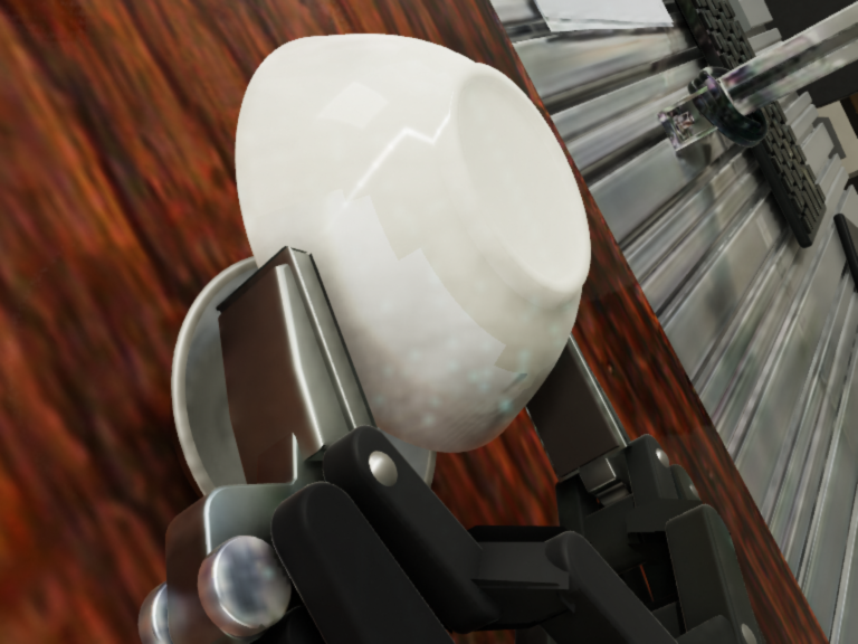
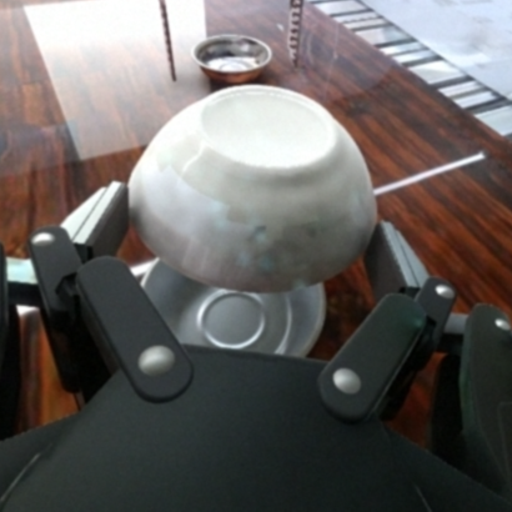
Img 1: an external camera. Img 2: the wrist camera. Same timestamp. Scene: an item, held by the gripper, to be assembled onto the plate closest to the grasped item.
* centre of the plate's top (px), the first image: (324, 402)
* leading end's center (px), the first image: (410, 237)
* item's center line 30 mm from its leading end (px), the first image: (518, 181)
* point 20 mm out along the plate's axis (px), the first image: (381, 379)
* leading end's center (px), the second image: (257, 189)
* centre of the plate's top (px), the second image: (232, 293)
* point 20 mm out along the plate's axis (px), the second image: (231, 263)
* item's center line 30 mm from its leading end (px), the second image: (267, 127)
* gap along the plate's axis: 29 mm
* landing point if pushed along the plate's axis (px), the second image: (256, 235)
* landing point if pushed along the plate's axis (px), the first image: (331, 282)
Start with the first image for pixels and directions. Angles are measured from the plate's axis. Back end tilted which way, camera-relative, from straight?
Away from the camera.
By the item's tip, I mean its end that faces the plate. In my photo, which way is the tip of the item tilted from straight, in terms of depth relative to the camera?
Toward the camera
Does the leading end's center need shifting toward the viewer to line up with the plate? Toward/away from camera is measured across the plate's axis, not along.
yes
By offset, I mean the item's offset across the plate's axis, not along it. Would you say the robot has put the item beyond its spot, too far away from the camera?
Yes
